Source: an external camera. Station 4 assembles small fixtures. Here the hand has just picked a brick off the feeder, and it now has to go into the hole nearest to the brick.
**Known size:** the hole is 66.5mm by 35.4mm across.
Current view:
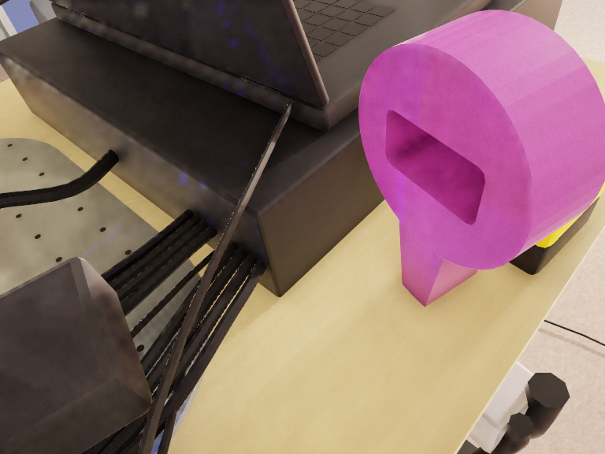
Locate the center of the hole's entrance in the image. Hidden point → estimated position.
(428, 165)
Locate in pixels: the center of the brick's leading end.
(118, 325)
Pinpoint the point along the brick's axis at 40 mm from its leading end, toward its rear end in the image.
(19, 381)
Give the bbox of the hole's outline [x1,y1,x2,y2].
[385, 106, 487, 229]
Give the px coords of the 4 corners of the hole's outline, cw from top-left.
(387, 106), (487, 173), (473, 229), (385, 160)
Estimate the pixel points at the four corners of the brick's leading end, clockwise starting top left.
(81, 252), (118, 291), (158, 405), (118, 374)
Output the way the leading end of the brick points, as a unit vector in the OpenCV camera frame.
[0.85, -0.49, 0.20]
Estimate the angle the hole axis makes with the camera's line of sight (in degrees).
56°
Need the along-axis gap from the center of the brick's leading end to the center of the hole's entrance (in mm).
158.5 mm
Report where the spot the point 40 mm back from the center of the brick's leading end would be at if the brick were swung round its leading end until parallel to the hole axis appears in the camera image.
(14, 380)
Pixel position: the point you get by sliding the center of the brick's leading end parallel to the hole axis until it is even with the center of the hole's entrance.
(426, 161)
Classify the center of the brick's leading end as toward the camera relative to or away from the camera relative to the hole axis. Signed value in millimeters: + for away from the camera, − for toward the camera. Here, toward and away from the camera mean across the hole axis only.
0.2
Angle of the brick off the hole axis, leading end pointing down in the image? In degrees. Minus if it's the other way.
-2
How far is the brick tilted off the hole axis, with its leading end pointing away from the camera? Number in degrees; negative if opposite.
-5
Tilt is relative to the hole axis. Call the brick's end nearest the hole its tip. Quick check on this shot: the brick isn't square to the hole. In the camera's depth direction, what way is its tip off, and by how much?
Toward the camera, 5°
